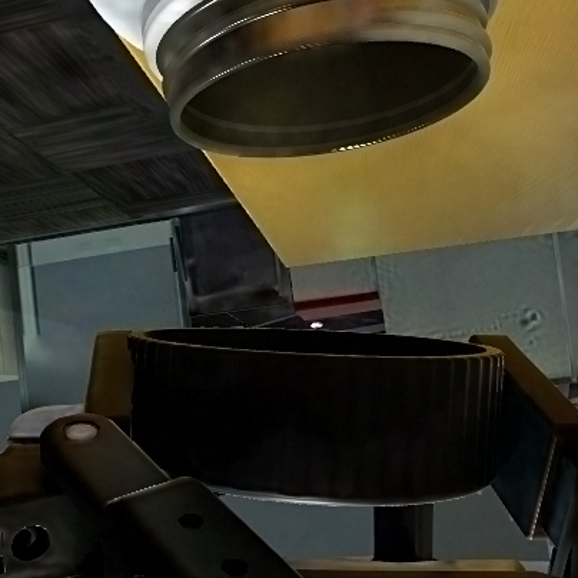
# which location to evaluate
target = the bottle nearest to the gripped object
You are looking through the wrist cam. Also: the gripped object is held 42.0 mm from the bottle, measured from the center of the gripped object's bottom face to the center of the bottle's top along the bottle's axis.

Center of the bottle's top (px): [325, 109]
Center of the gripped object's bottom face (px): [308, 339]
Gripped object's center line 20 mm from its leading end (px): [304, 444]
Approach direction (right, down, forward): [-0.09, -0.99, 0.10]
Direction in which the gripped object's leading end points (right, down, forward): [0.03, -1.00, -0.06]
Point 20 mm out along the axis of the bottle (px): [337, 214]
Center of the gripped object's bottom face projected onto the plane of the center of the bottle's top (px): [285, 122]
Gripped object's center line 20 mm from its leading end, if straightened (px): [320, 446]

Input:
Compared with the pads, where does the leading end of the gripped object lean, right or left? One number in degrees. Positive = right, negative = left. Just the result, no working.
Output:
1

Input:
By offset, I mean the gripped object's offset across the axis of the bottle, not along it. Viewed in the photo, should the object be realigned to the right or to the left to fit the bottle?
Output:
Right

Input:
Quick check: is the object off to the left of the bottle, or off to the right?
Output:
It's off to the left.

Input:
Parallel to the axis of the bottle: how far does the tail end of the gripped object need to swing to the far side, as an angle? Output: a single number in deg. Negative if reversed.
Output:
-8

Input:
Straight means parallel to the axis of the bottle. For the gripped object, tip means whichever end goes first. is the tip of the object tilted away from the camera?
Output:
no

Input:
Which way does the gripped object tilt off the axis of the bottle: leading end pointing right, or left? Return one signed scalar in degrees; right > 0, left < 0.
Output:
9

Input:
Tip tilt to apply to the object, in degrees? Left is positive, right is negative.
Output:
+9°

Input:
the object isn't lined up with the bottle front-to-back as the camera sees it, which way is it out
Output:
back, away from the camera
